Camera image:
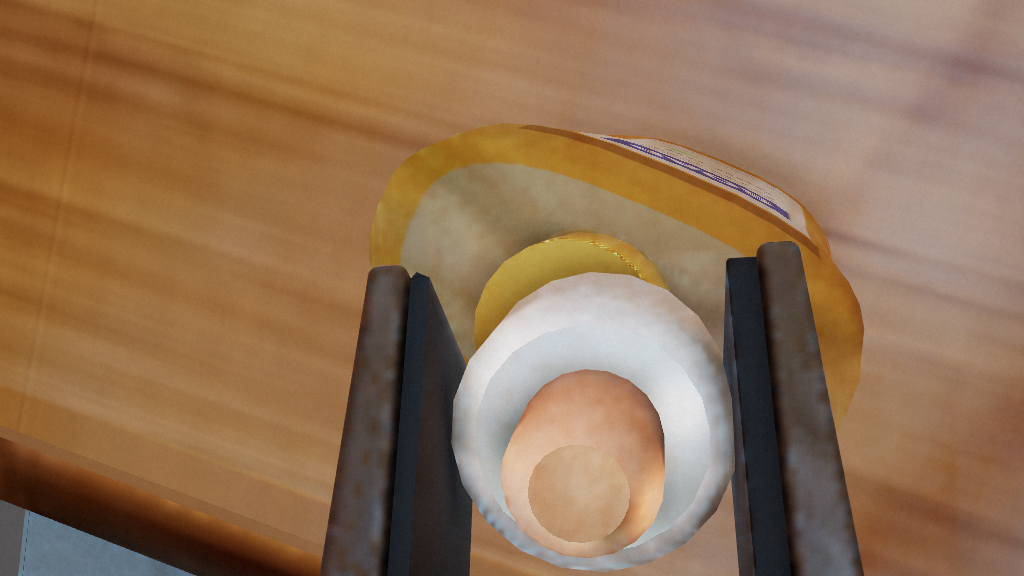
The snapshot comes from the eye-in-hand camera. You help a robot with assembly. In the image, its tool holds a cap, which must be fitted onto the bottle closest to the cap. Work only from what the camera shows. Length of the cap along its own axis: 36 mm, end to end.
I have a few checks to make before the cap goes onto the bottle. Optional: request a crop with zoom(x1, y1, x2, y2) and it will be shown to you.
zoom(440, 6, 1010, 576)
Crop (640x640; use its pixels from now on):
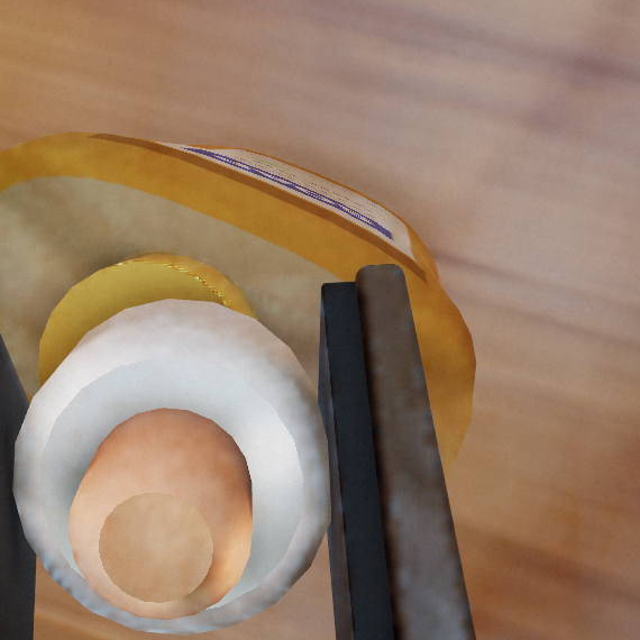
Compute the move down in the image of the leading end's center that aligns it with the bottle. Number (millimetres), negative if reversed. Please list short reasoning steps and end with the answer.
Leading end at (180,438), bottle at (140,369)
Gap along the axis ≈ 8.2 mm
Pushed straight on, it lands at (192,423)
Its miss has a component of 51.9 px down in the image
Scale that way ≈ 8.45 px/mm
Offset = 51.9 / 8.45 = 6.1 mm
Final answer: -6.1
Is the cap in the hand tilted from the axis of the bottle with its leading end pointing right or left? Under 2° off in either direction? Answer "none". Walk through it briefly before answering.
Leading end at (180,438)
30 mm back along its center line: (161,524)
If it were straight, that would be at (124,511)
The difference has a component of 36.8 px right
At about 11.45 px/mm, that's 36.8 / 11.45 = 3.2 mm
Its tail end leans asin(3.2 / 30) = 6° that way, so its leading end points left
Final answer: Left
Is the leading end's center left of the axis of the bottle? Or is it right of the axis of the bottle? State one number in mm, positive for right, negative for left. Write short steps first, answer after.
Leading end at (180,438), bottle at (140,369)
Gap along the axis ≈ 8.2 mm
Pushed straight on, it lands at (192,423)
Its miss has a component of 52.0 px right
Scale that way ≈ 8.48 px/mm
Offset = 52.0 / 8.48 = 6.1 mm
Final answer: +6.1
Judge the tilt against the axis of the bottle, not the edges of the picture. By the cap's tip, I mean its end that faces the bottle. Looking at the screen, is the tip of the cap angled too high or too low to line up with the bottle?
Too high
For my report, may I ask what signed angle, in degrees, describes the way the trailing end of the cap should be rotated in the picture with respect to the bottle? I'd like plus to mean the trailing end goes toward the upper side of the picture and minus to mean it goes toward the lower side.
+2°
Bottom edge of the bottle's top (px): (140,475)
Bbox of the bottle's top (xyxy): [37, 261, 248, 474]
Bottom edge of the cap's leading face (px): (179,574)
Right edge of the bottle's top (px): (249,373)
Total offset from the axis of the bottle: 8.7 mm
